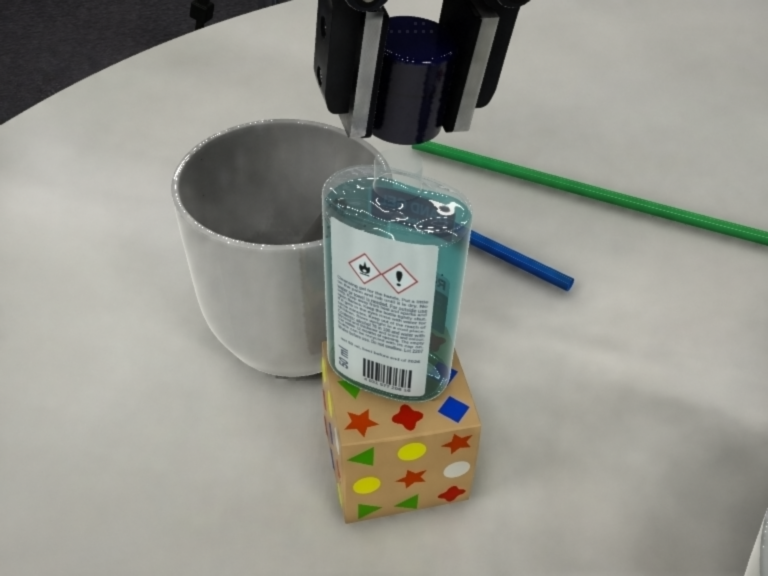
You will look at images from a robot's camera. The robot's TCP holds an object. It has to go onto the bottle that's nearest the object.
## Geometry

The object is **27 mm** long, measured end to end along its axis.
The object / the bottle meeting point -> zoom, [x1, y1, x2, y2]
[270, 40, 510, 280]
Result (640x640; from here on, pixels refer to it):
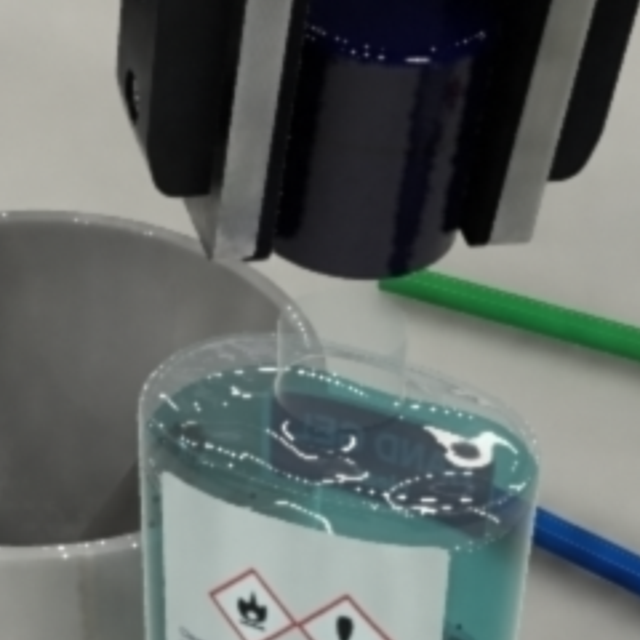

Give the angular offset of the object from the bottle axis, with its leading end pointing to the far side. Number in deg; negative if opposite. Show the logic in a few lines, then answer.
Leading end at (349,215)
20 mm back along its center line: (375,50)
If it were straight, that would be at (358,43)
The difference has a component of 5.3 px to the near side
At about 4.56 px/mm, that's 5.3 / 4.56 = 1.2 mm
Its top leans asin(1.2 / 20) = 3° that way, so its leading end points to the far side
Answer: 3

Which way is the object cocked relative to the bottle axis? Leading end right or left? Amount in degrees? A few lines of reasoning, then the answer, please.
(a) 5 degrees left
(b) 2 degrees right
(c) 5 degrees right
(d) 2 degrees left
Leading end at (349,215)
20 mm back along its center line: (375,50)
If it were straight, that would be at (358,43)
The difference has a component of 17.3 px right
At about 9.8 px/mm, that's 17.3 / 9.8 = 1.8 mm
Its top leans asin(1.8 / 20) = 5° that way, so its leading end points left
Answer: a
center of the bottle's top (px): (338,391)
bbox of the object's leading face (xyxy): [241, 153, 457, 282]
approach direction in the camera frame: [-0.03, 0.72, 0.69]

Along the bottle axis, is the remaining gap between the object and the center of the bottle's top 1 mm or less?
no
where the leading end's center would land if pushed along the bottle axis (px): (340,392)
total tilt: 6 degrees
